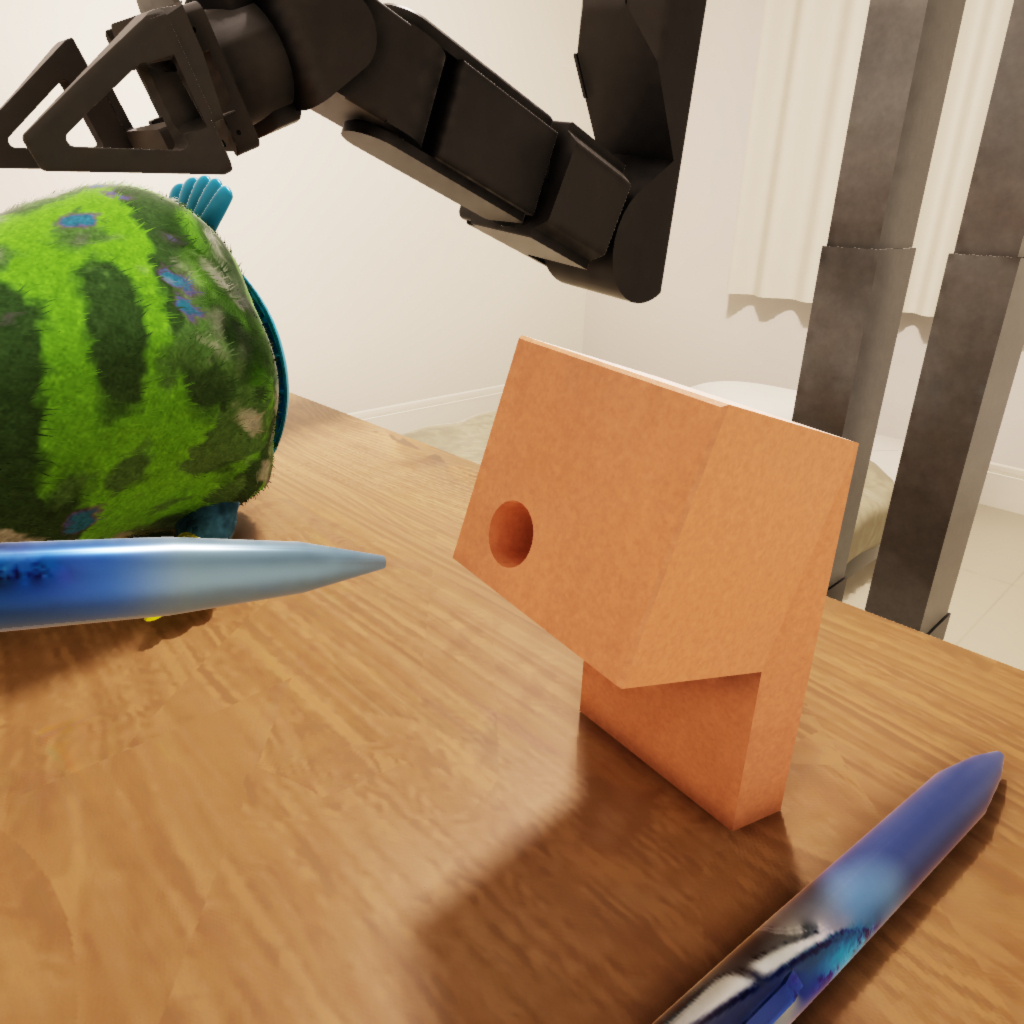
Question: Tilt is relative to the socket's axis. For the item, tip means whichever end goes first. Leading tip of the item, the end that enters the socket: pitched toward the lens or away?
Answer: Toward the lens

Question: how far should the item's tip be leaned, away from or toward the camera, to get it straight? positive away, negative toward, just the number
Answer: +2.1°

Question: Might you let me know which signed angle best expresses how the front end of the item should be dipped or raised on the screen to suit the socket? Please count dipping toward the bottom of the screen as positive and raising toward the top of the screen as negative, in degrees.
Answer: +5.2°

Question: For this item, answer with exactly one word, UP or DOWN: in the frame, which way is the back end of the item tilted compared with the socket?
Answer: DOWN

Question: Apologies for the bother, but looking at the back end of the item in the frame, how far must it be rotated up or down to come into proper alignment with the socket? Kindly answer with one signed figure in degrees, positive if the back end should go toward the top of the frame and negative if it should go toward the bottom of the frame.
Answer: +5.2°

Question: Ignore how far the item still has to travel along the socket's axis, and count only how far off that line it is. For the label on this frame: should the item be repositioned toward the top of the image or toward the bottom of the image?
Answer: Top

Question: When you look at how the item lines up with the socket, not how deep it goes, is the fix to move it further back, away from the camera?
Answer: Yes

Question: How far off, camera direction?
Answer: 4.9 mm too close to the camera.

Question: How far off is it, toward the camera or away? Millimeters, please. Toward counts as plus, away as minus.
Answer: +4.9 mm
